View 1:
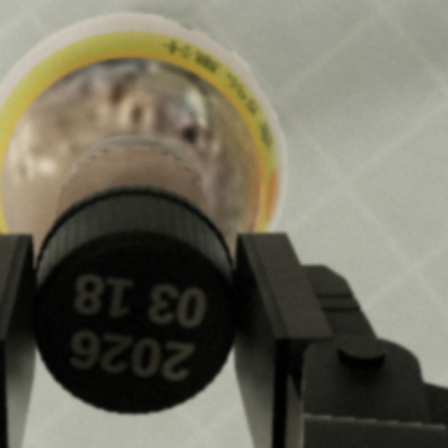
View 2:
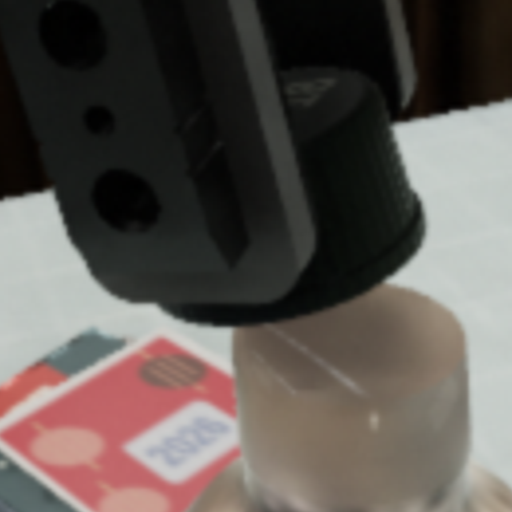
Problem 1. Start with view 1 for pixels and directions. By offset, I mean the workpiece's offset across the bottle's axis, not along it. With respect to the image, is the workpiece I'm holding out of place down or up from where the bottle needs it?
down

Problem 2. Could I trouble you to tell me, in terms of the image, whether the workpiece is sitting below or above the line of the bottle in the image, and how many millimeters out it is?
Below, 6.3 mm

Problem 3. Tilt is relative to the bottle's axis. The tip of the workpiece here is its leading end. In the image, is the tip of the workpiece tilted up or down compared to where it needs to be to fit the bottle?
up

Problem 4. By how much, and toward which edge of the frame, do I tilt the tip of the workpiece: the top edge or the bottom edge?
11.9° toward the bottom edge
